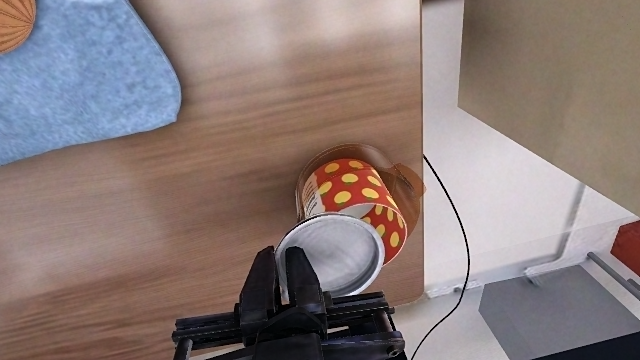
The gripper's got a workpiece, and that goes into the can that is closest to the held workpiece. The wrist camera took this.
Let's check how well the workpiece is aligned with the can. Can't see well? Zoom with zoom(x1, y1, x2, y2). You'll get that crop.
zoom(190, 70, 480, 360)
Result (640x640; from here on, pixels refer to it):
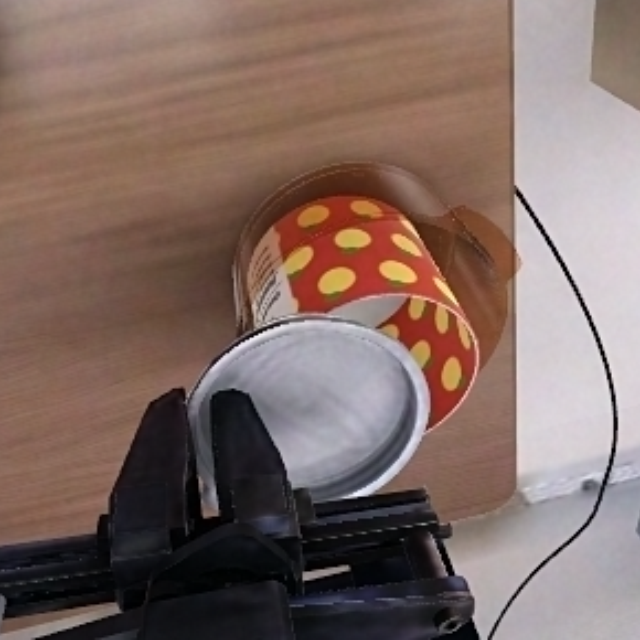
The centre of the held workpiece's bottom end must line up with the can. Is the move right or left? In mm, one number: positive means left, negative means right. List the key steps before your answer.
Leading end at (303, 401), can at (375, 379)
Gap along the axis ≈ 5.2 mm
Pushed straight in, it lands at (300, 388)
Its miss has a component of 74.5 px left
Scale that way ≈ 3.54 px/mm
Offset = 74.5 / 3.54 = 21.0 mm
Final answer: -21.0
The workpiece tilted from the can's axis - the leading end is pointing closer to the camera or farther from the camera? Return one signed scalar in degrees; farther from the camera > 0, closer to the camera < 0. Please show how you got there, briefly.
If it were straight, the workpiece would be seen about 46° from end-on
It's seen about 42° from end-on
Its rear end leans 46 - 42 = 4° closer to the camera, so its leading end points farther from the camera
Final answer: 4
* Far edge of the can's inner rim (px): (392, 446)
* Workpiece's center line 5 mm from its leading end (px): (306, 414)
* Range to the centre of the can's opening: 20.8 cm
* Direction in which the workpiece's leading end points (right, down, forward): [-0.15, -0.46, 0.87]
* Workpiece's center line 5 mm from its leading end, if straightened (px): (306, 415)
